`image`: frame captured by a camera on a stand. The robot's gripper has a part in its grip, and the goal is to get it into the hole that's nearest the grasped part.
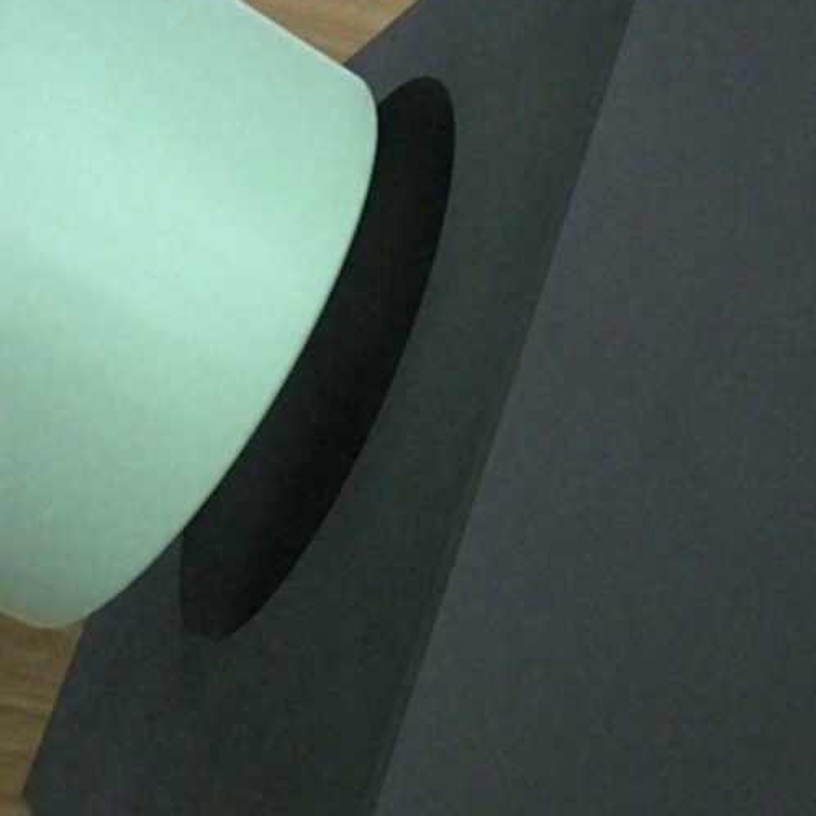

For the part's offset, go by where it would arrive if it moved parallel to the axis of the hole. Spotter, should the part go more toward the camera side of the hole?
No

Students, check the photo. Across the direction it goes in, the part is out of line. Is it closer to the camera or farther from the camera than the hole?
Closer

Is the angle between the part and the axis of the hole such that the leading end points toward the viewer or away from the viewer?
away

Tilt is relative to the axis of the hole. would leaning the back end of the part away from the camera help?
yes

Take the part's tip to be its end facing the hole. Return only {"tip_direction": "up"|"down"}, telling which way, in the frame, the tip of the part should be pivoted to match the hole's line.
{"tip_direction": "up"}

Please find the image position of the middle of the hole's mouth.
(302, 351)

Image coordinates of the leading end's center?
(188, 338)

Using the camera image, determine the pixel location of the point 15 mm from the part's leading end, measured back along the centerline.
(76, 276)

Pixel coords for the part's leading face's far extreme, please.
(123, 305)

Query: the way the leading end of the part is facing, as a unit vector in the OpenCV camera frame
[0.71, 0.44, 0.55]

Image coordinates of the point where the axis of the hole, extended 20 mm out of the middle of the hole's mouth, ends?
(157, 291)

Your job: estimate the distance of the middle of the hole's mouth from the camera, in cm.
18.2 cm

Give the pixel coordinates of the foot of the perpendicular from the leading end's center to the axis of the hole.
(193, 306)

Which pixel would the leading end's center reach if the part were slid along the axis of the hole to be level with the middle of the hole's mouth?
(300, 382)

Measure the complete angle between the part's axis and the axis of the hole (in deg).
9.5
